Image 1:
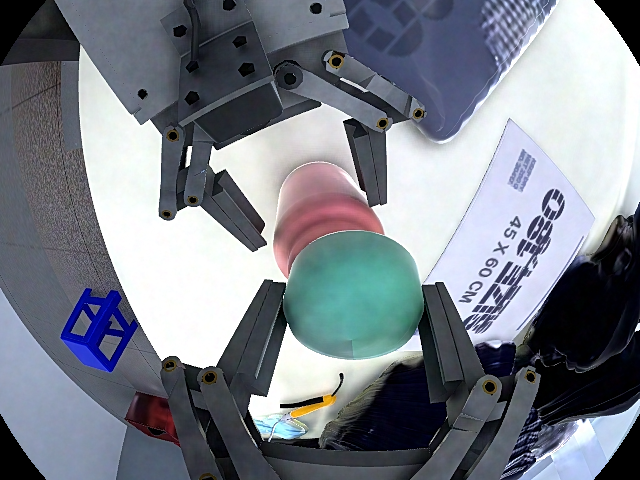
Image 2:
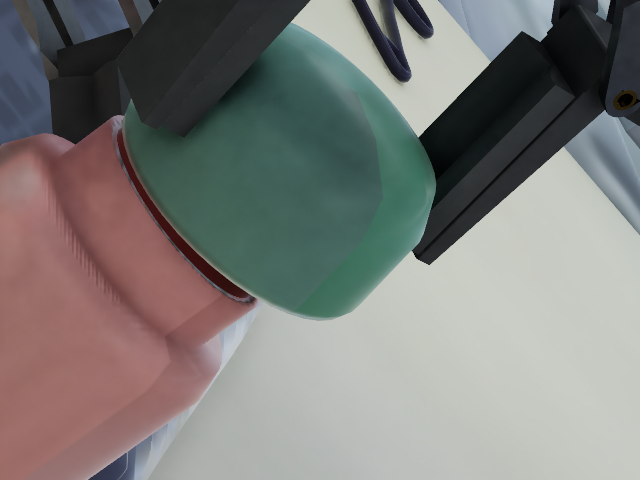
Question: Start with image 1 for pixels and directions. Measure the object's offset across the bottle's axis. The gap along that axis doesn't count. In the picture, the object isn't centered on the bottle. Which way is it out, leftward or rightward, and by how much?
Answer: Rightward, 9 mm
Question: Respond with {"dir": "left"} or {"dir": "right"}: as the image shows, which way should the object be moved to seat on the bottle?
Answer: {"dir": "left"}
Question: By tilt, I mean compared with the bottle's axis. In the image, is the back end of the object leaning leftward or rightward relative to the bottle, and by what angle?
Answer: Leftward, 13°
